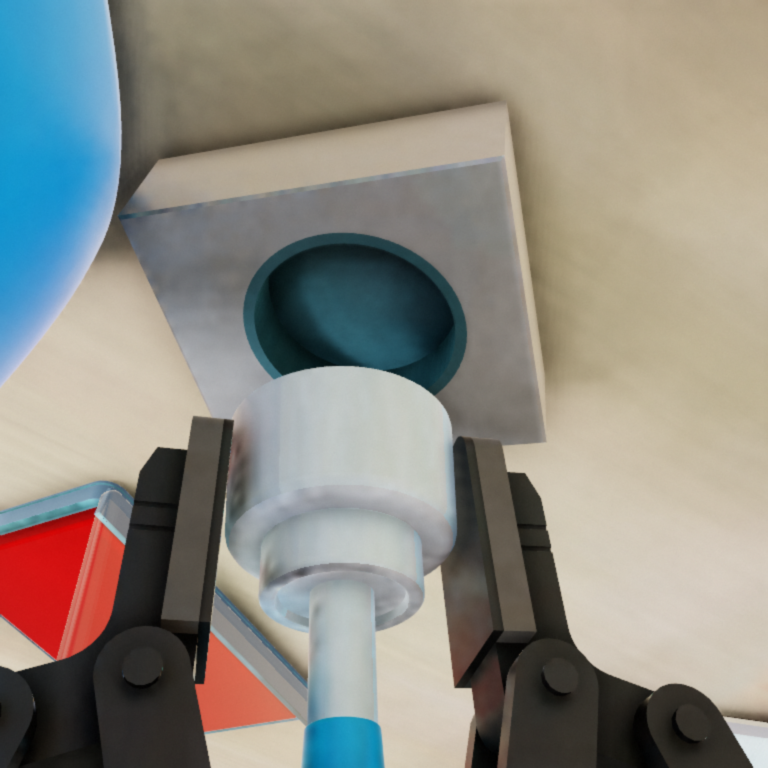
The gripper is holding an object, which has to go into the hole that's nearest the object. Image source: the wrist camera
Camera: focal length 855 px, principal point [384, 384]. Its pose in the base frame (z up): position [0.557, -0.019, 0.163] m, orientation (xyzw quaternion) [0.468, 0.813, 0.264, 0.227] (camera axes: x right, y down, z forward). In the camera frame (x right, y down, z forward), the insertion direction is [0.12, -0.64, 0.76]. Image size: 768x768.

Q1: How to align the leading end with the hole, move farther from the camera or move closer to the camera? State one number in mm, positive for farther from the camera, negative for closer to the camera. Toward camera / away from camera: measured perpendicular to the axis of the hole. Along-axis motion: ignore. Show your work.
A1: Leading end at [341, 436], hole at [353, 331]
Gap along the axis ≈ 27.6 mm
Pushed straight in, it lands at [362, 344]
Its miss has a component of 10.2 px farther from the camera
Scale that way ≈ 3.84 px/mm
Offset = 10.2 / 3.84 = 2.7 mm
So: -2.7
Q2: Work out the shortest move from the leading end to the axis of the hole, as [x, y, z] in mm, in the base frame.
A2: [-1.9, -3.0, 0.0]
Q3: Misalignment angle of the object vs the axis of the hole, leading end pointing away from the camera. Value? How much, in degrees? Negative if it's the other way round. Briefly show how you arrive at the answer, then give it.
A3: If it were straight, the object would be seen about 45° from end-on
It's seen about 54° from end-on
Its back end leans 54 - 45 = 9° farther from the camera, so its leading end points closer to the camera
So: -9
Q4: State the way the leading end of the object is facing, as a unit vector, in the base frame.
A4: [-0.08, -0.23, -0.97]
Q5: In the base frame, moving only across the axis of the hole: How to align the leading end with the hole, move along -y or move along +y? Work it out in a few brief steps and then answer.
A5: Move right ≈ -2.4 mm, along [-0.27, 0.96, 0.00]
Move farther from the camera ≈ -2.6 mm, along [0.96, 0.27, 0.00]
y: -2.4 × 0.96 + -2.6 × 0.27 = -3.0 mm
So: -y
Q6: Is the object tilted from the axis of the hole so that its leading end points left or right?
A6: left
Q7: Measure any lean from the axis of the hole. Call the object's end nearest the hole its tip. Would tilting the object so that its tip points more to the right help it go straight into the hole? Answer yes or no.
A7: yes
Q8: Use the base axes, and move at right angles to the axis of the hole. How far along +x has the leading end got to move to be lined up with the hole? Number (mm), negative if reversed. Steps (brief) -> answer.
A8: Move right ≈ -2.4 mm, along [-0.27, 0.96, 0.00]
Move farther from the camera ≈ -2.6 mm, along [0.96, 0.27, 0.00]
x: -2.4 × -0.27 + -2.6 × 0.96 = -1.8 mm
So: -1.8
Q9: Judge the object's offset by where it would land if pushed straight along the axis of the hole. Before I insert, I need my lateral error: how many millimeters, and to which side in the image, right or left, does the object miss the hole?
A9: 2.4 mm, right
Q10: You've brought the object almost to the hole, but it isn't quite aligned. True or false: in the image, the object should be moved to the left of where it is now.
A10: True
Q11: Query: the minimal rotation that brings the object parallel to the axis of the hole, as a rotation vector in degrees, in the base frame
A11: [13, -5, 0]
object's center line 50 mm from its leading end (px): [344, 717]
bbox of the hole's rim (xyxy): [254, 243, 455, 407]
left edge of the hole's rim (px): [254, 307]
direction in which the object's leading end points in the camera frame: [-0.04, -0.77, 0.64]
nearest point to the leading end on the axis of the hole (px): [330, 423]
